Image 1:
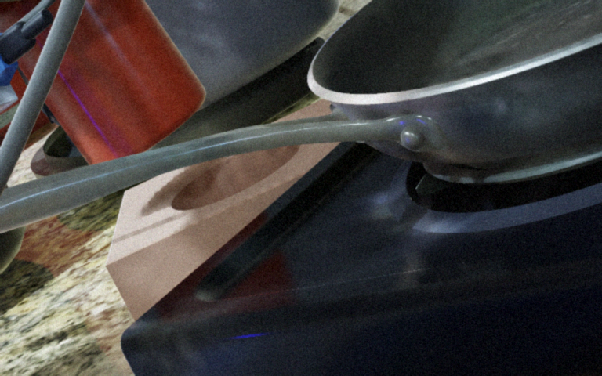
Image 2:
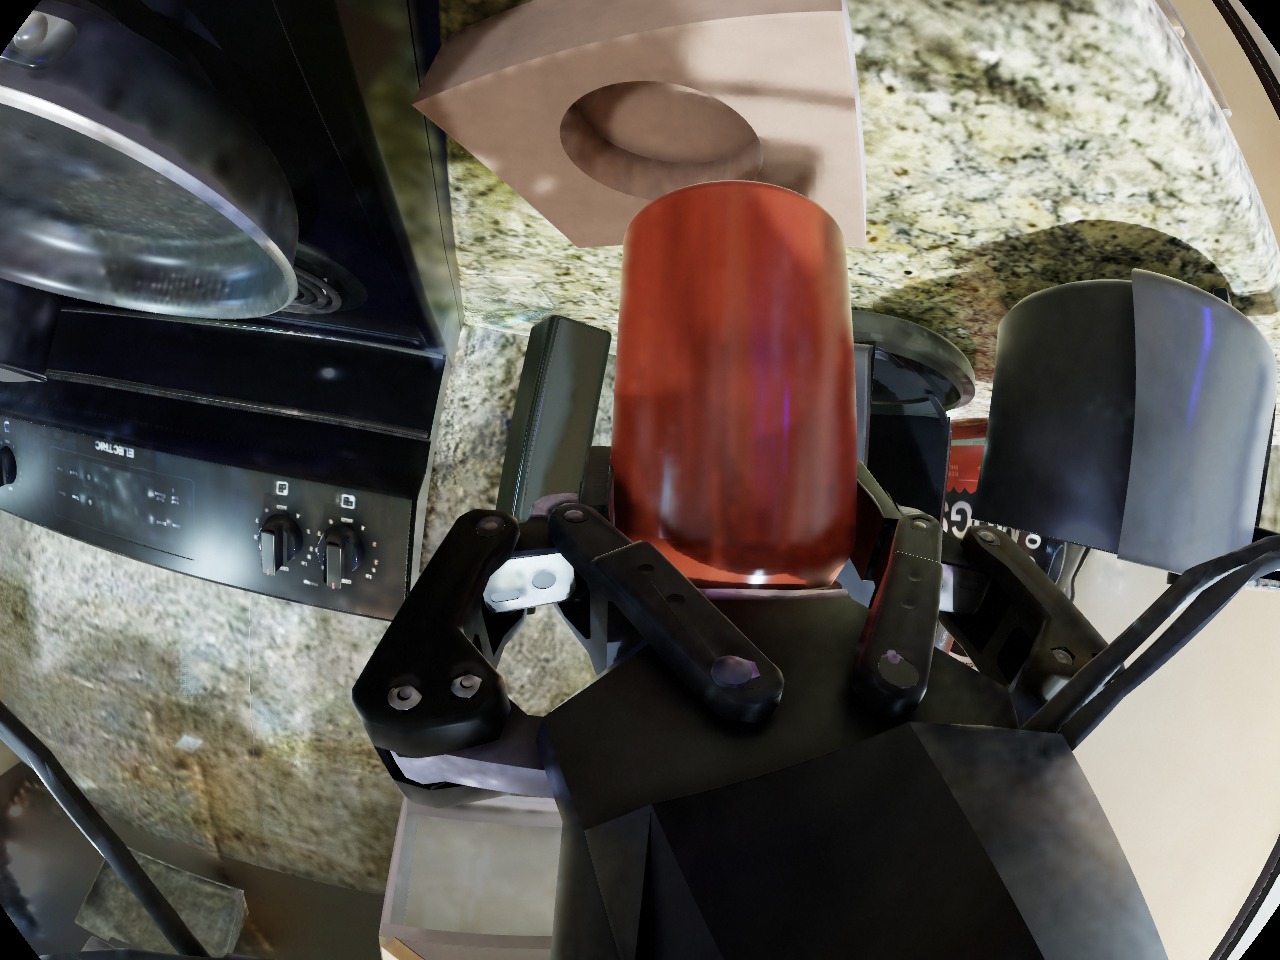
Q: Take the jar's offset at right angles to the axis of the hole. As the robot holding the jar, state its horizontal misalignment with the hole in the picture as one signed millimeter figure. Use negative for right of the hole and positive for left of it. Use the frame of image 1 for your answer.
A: +29 mm

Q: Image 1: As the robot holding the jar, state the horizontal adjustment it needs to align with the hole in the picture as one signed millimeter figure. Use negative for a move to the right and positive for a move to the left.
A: -29 mm

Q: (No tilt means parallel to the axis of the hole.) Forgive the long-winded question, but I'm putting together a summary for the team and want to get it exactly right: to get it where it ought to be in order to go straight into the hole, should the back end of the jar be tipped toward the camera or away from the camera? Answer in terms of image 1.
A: Toward

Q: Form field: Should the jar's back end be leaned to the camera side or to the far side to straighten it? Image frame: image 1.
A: The back end should be leaned 2° to the camera side.

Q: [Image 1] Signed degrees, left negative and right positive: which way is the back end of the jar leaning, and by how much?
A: -7°

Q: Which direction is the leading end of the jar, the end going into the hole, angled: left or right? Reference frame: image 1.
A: right

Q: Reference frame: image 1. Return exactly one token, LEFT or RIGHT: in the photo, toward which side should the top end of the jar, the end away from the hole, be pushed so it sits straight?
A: RIGHT

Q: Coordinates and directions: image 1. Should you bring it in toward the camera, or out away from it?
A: In toward the camera

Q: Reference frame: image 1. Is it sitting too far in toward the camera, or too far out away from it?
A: Too far out away from it

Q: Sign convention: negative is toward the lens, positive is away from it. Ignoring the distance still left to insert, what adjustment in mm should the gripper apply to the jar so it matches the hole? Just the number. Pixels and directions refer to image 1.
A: -11
